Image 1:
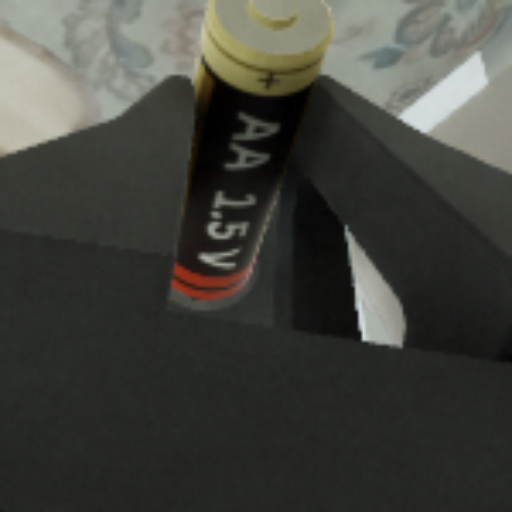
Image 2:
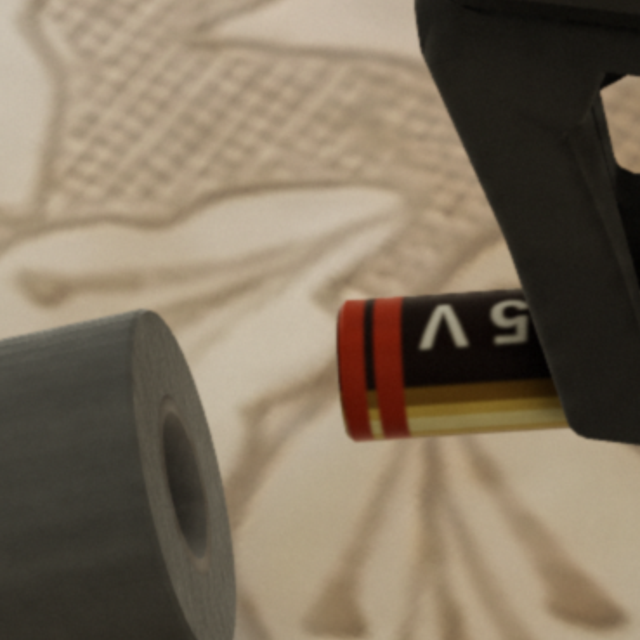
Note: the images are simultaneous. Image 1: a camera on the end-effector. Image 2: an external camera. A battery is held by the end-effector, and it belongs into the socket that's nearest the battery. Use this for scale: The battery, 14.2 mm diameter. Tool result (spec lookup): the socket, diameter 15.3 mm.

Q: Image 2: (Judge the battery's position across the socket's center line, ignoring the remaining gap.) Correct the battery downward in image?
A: Yes
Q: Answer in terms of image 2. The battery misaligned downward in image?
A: No
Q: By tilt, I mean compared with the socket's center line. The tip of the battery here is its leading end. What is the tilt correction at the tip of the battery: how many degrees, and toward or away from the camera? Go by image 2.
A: 5° away from the camera
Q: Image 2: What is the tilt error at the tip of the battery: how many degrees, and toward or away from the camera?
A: 5° toward the camera
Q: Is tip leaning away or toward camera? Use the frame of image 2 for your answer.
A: toward
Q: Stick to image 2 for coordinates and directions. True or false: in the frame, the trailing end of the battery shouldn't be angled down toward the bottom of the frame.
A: True
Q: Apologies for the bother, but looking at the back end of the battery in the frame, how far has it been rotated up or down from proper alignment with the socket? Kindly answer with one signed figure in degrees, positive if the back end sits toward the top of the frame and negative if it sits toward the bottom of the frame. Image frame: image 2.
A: -8°
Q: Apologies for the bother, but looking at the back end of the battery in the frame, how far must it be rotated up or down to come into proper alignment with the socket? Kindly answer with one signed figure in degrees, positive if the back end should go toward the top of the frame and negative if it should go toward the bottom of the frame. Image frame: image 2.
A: +8°
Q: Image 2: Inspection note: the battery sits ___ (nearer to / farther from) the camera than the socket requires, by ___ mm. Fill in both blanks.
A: Nearer to, 7 mm
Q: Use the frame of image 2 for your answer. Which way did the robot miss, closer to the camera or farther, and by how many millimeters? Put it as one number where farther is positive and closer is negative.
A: -7 mm
